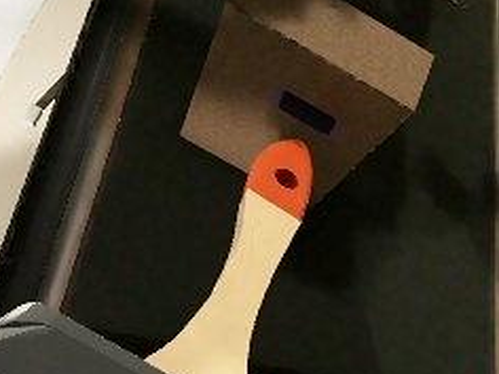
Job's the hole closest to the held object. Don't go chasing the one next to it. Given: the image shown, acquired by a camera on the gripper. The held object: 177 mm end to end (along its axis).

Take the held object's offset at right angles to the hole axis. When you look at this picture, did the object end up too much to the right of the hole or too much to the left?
right
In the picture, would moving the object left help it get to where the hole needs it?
Yes
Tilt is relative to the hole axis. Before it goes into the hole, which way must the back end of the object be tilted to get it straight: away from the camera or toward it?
The back end must be tilted 13° away from the camera.
